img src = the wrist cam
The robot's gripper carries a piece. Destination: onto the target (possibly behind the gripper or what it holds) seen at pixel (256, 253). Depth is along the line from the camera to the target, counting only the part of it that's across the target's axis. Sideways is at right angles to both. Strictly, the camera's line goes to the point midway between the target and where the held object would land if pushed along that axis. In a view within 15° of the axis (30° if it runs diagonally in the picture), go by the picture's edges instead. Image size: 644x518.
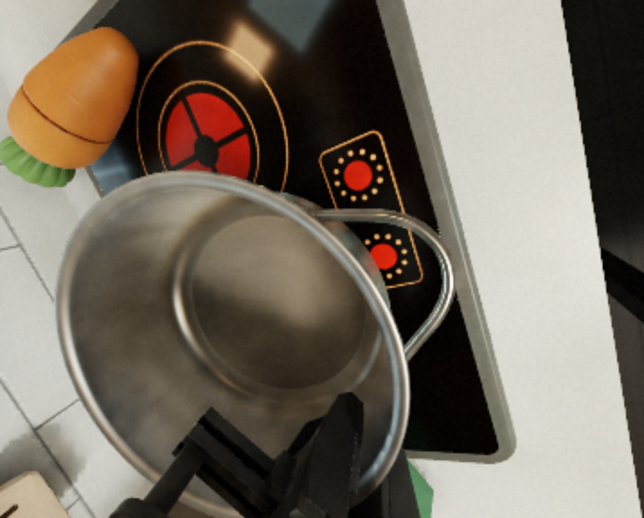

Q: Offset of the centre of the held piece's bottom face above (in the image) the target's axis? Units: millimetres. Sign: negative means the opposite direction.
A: -27.1
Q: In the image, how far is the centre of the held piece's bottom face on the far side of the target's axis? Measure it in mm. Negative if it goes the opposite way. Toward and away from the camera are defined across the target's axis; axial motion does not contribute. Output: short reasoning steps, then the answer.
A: Leading end at [273, 307], target at [256, 253]
Gap along the axis ≈ 18.6 mm
Pushed straight on, it lands at [290, 291]
Its miss has a component of 3.9 px nearer to the camera
Scale that way ≈ 1.5 px/mm
Offset = 3.9 / 1.5 = 2.6 mm
Final answer: -2.6
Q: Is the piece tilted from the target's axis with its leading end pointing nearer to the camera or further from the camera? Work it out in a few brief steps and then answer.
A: If it were straight, the piece would be seen about 42° from end-on
It's seen about 33° from end-on
Its tail end leans 42 - 33 = 9° nearer to the camera, so its leading end points further from the camera
Final answer: Further
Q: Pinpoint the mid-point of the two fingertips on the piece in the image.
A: [354, 428]
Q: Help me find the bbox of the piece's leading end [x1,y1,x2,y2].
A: [183, 201, 379, 398]
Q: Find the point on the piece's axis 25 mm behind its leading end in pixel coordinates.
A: [247, 332]
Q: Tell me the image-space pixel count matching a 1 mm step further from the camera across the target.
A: 1.5
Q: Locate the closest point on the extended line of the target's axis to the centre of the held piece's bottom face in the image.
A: [234, 265]
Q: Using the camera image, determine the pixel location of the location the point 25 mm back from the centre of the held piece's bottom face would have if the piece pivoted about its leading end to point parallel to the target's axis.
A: [242, 337]
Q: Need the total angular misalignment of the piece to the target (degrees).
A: 9°
